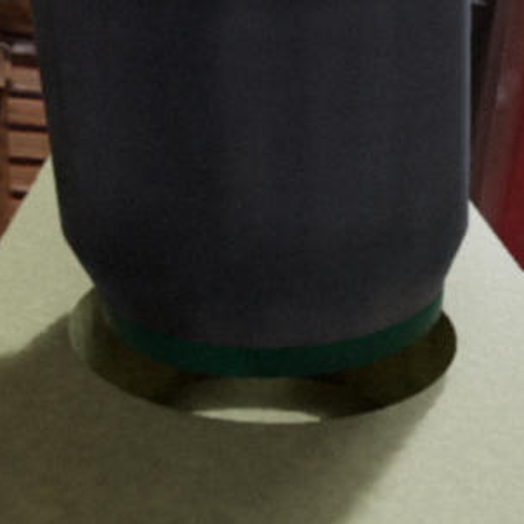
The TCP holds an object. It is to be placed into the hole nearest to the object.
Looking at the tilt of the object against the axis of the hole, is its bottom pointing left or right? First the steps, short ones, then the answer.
Bottom at [278, 293]
20 mm back along its center line: [266, 93]
If it were straight, that would be at [284, 94]
The difference has a component of 18.4 px left
At about 11.17 px/mm, that's 18.4 / 11.17 = 1.6 mm
Its top leans asin(1.6 / 20) = 5° that way, so its bottom points right
Answer: right
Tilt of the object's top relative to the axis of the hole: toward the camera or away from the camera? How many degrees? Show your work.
If it were straight, the object would be seen about 65° from end-on
It's seen about 65° from end-on
Its top leans 65 - 65 = 0°
Answer: 0°
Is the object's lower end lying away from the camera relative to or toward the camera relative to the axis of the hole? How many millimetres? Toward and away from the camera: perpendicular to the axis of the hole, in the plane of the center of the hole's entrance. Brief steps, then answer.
Bottom at [278, 293], hole at [272, 319]
Gap along the axis ≈ 2.9 mm
Pushed straight in, it lands at [278, 318]
Its miss has a component of 1.5 px away from the camera
Scale that way ≈ 4.2 px/mm
Offset = 1.5 / 4.2 = 0.4 mm
Answer: away, 0.4 mm
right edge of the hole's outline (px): [454, 328]
